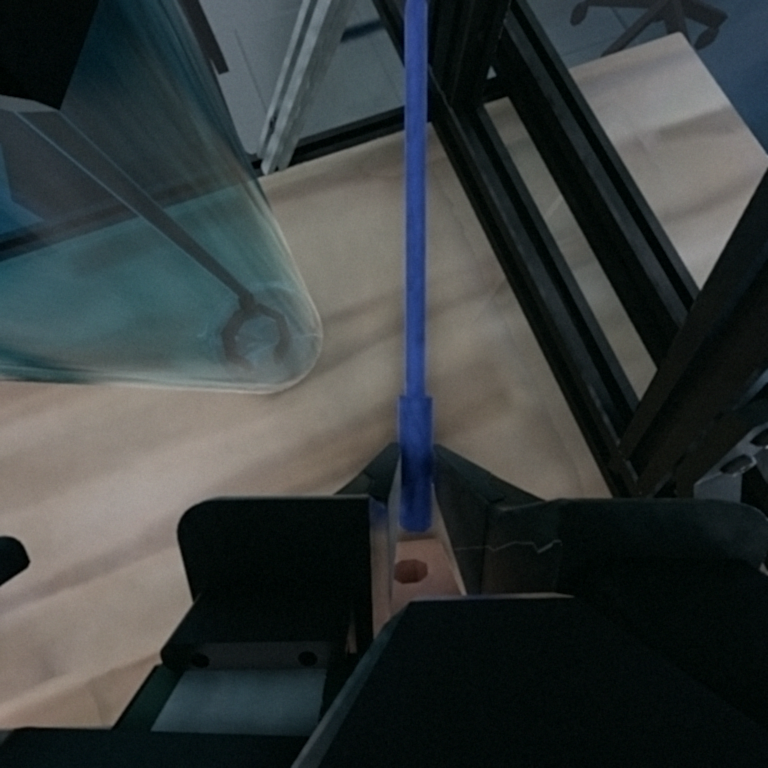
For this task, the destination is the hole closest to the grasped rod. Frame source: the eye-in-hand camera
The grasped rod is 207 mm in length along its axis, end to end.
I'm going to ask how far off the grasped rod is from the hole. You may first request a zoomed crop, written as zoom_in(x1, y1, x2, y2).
zoom_in(310, 420, 550, 660)
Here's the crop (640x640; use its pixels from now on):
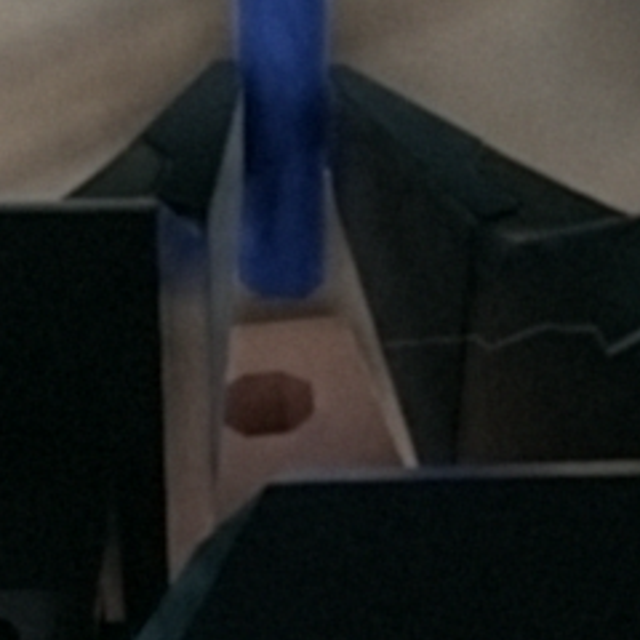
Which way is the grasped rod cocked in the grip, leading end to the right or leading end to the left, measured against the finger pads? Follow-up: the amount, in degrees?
0.6° left
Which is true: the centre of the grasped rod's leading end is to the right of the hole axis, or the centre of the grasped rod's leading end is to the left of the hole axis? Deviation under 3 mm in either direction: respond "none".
right
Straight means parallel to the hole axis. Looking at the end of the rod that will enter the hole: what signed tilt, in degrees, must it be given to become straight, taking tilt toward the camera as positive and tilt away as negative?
11.3°
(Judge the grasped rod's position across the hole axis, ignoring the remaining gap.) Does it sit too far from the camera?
Yes.
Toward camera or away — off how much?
3.3 mm away from the camera.
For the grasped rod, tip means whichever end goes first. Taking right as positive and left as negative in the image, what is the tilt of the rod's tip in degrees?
-6.5°
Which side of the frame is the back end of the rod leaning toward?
Right
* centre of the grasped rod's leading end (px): x=279, y=272
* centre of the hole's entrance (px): x=265, y=401
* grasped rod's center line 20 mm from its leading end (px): x=280, y=152
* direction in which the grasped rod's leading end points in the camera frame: [0.01, 1.00, 0.06]
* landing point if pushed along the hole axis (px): x=293, y=385
